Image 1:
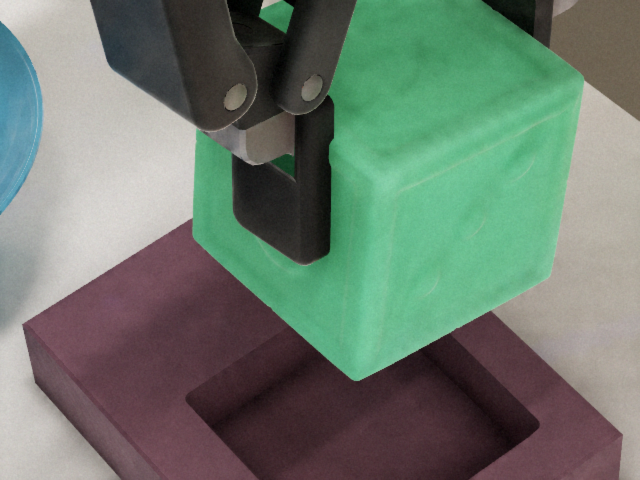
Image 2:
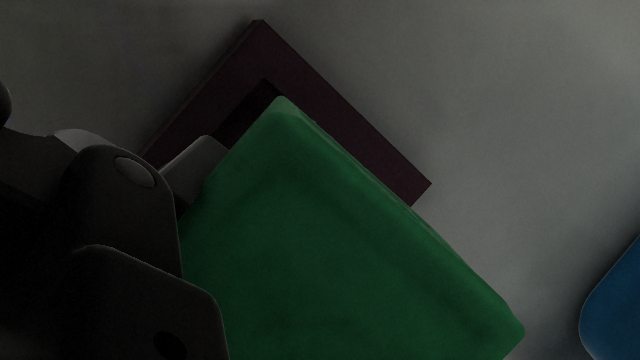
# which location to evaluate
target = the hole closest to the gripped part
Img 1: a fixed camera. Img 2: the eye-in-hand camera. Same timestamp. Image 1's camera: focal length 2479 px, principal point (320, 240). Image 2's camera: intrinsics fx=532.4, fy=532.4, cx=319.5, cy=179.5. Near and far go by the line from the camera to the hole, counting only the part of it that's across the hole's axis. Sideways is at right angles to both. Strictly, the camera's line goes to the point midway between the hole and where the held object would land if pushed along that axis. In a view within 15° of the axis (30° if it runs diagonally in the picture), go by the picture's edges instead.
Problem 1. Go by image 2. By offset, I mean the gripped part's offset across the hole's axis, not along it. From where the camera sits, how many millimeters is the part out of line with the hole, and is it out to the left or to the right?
1.6 mm, to the left
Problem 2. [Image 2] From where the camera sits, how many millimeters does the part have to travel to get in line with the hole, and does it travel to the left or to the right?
1.6 mm, to the right
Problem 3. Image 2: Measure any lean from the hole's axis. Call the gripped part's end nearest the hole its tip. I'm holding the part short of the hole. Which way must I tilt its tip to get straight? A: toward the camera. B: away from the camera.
A
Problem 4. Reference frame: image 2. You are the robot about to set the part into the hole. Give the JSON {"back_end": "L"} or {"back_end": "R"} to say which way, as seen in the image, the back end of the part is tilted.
{"back_end": "L"}
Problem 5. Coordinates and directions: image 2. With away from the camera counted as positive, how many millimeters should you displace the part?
3.9 mm
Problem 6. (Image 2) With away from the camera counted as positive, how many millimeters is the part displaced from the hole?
-3.9 mm
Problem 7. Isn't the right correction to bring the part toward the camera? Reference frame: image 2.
No
